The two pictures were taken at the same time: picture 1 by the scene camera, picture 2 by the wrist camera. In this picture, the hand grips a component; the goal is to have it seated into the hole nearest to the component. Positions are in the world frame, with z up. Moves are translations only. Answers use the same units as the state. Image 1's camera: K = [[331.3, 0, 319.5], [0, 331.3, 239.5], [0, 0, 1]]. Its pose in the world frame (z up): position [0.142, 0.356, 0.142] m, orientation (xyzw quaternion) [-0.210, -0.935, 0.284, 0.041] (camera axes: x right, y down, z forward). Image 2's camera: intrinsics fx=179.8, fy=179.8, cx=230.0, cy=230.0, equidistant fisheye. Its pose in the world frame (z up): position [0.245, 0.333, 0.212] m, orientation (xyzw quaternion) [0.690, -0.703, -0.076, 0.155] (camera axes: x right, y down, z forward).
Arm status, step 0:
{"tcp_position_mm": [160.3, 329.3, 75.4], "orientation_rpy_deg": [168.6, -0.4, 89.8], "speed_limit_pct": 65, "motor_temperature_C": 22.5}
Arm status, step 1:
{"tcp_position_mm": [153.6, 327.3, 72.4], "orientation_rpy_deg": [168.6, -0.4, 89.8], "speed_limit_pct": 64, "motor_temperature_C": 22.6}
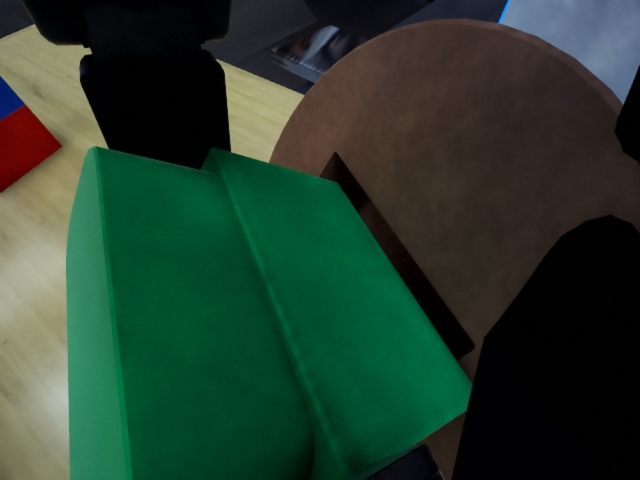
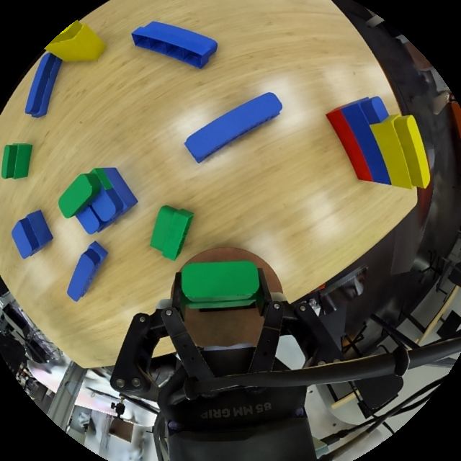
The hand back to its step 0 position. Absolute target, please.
[160.3, 329.3, 75.4]
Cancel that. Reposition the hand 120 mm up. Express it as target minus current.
[0.0, 0.0, 120.0]
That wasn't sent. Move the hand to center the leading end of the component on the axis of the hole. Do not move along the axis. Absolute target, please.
[152.7, 317.6, 73.7]
